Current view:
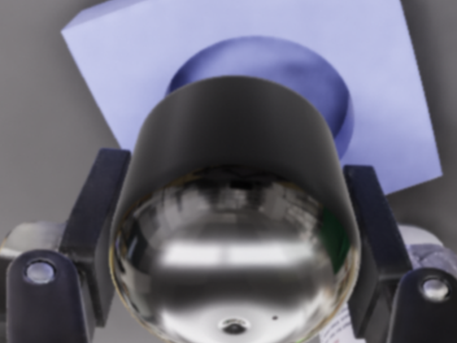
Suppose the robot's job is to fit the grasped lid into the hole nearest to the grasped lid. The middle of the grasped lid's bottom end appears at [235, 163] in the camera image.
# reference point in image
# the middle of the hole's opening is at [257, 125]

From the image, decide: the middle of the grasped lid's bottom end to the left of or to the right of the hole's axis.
left

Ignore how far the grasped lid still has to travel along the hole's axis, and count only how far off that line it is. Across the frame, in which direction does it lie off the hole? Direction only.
left

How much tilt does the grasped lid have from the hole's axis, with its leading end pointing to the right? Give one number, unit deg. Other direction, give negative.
-3

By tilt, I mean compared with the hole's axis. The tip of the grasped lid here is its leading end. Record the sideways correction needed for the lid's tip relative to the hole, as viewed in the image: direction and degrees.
Right, 3°

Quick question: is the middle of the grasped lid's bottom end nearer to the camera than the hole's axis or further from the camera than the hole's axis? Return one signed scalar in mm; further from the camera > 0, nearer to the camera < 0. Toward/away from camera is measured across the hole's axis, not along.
5

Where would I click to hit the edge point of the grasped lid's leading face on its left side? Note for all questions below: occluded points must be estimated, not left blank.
[135, 156]

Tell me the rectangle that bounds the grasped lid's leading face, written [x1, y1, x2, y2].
[135, 75, 334, 233]

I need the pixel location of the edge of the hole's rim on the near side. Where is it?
[265, 35]

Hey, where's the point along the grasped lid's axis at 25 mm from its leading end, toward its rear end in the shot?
[234, 228]

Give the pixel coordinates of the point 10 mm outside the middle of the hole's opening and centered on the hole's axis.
[256, 145]

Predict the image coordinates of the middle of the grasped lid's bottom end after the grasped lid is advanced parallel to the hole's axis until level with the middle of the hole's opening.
[237, 137]

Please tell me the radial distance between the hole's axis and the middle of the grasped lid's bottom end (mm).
7
